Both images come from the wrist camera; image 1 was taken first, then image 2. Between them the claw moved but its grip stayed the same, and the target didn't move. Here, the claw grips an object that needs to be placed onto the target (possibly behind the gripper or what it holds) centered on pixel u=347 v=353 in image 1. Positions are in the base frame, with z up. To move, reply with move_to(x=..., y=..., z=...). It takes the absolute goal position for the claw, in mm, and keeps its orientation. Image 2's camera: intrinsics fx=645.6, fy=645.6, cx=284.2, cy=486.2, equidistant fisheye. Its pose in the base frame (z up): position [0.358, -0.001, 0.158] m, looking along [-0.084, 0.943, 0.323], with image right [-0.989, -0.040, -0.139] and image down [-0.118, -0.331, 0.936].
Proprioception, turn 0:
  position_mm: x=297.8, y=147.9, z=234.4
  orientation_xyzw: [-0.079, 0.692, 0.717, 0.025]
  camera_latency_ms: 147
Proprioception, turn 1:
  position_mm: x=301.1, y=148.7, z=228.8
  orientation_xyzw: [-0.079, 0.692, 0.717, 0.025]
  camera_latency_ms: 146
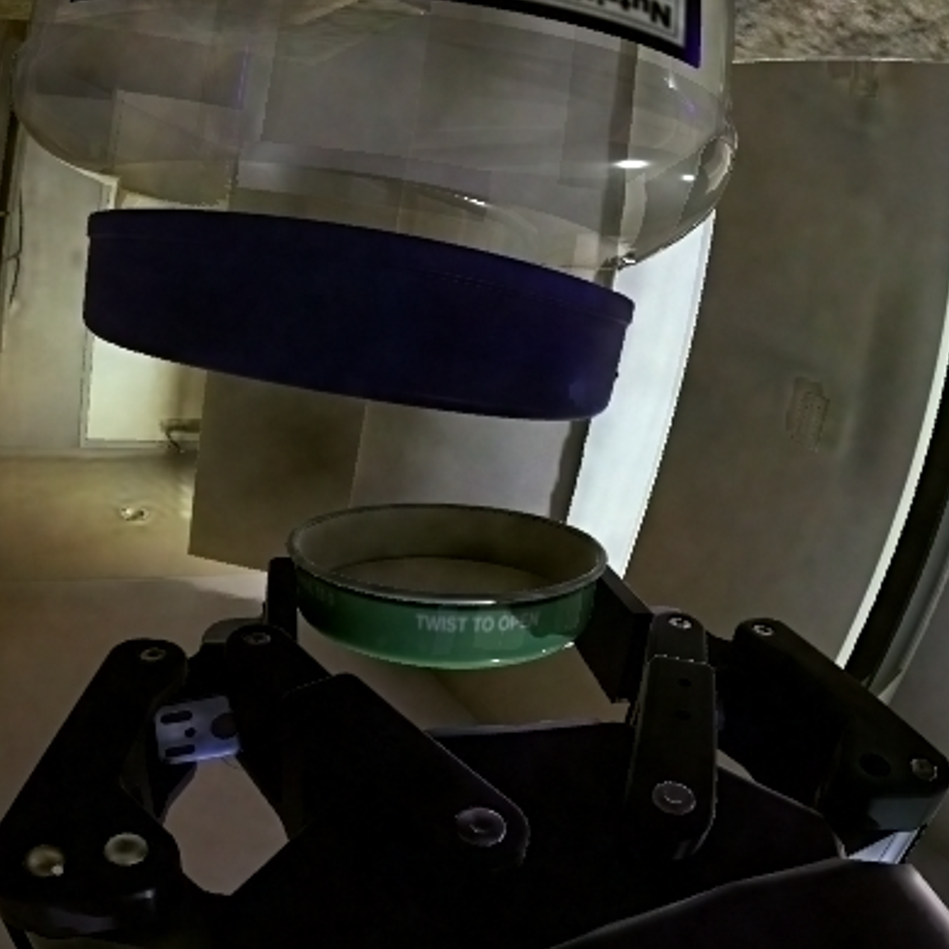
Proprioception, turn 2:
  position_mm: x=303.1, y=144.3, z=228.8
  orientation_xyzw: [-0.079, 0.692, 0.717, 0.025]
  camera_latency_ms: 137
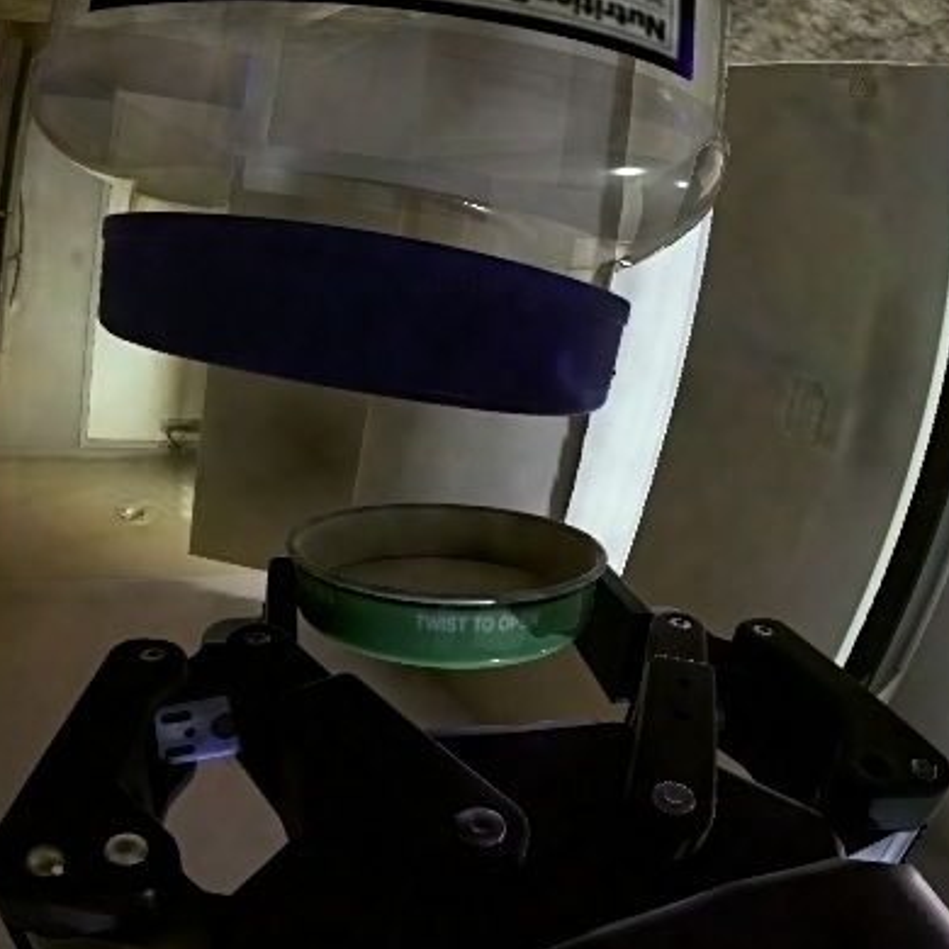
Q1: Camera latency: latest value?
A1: 137 ms

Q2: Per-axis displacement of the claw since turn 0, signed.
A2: x=5.3, y=-3.6, z=-5.6

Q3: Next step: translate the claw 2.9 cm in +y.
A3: move_to(x=303.1, y=173.3, z=228.8)
